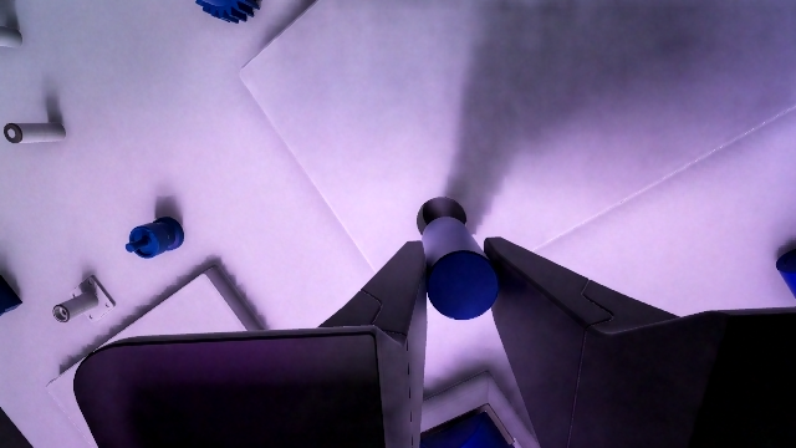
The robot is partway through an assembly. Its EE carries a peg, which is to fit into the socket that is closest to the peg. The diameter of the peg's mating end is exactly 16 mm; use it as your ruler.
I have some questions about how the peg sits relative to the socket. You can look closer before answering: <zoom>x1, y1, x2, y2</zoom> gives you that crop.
<zoom>350, 170, 510, 330</zoom>
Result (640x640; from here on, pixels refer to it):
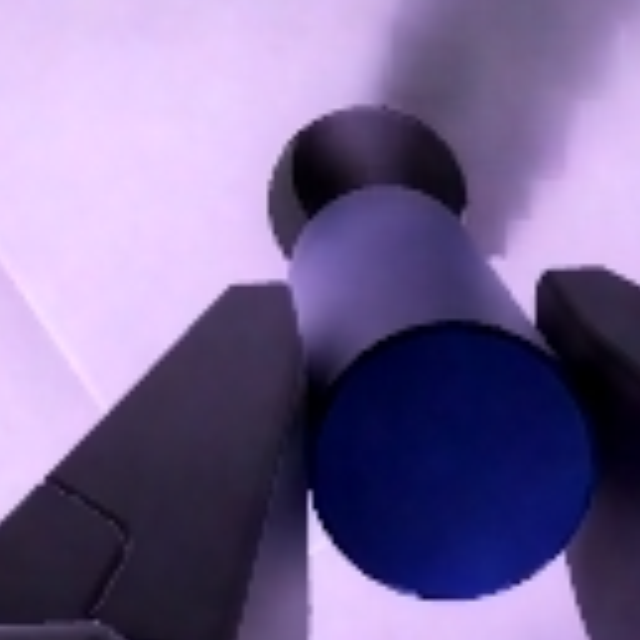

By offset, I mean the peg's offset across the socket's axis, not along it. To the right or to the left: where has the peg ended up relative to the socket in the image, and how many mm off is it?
To the right, 4 mm

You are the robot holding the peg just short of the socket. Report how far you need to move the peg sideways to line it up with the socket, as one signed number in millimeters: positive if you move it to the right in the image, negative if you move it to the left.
-4 mm

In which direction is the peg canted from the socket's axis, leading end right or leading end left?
left

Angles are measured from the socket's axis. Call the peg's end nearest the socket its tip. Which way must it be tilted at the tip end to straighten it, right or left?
right

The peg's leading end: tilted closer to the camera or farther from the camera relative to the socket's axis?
farther

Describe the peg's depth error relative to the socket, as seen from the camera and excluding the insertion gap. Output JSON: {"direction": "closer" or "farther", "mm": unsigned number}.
{"direction": "farther", "mm": 5}

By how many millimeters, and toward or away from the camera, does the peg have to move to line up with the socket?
5 mm toward the camera.
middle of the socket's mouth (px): (366, 205)
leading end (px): (383, 280)
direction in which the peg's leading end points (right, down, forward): [0.03, -0.16, 0.99]
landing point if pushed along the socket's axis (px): (387, 268)
